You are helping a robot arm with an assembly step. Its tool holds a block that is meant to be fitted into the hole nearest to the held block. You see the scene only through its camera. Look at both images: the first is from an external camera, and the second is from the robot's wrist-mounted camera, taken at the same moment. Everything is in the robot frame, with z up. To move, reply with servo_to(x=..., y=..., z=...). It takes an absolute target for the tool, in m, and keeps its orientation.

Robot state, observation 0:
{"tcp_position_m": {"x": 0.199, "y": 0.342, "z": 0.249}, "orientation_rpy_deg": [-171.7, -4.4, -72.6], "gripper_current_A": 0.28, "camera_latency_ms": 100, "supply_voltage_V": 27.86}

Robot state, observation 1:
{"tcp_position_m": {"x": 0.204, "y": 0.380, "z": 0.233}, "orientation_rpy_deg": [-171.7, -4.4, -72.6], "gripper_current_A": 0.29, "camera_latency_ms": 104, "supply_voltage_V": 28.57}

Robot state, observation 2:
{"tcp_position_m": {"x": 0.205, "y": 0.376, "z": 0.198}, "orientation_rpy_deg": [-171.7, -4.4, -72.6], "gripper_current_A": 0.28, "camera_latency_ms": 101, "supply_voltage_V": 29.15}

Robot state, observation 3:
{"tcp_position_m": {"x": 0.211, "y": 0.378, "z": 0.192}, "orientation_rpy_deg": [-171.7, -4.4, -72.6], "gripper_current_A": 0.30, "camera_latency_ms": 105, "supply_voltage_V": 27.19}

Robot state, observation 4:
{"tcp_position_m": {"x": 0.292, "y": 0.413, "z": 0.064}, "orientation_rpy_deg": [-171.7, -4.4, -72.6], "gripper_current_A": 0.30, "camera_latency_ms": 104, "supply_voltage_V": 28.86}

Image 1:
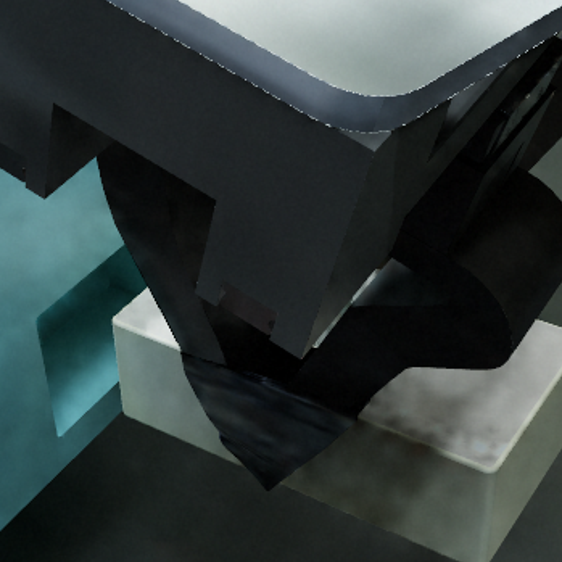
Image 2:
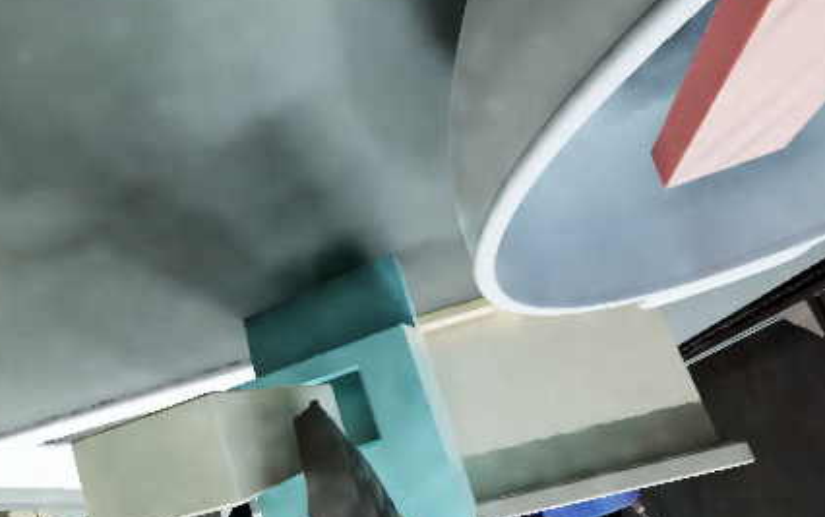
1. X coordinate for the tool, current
0.292 m
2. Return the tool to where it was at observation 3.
servo_to(x=0.211, y=0.378, z=0.192)
